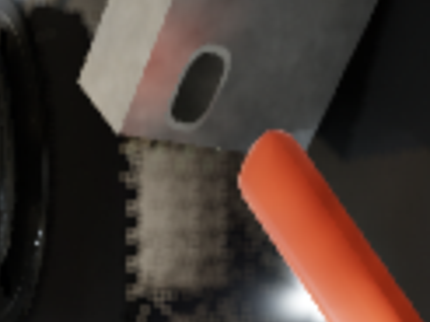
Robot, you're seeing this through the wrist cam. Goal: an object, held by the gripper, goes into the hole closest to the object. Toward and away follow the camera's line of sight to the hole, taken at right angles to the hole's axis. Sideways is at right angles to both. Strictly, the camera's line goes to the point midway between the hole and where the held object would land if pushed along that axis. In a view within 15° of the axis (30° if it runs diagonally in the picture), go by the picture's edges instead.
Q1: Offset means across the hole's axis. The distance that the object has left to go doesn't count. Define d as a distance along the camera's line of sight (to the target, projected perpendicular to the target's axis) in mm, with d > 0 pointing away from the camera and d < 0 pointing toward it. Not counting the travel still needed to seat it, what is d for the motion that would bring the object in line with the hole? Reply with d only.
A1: -8.6

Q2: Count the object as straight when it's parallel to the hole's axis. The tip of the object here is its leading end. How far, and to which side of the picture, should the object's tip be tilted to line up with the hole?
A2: 8° to the left

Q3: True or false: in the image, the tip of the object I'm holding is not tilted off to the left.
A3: True
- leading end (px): (258, 151)
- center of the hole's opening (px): (198, 88)
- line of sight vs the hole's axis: 39 degrees
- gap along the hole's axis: 0.0191 m
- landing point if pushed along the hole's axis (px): (217, 110)
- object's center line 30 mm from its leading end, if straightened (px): (335, 229)
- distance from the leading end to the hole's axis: 0.0086 m
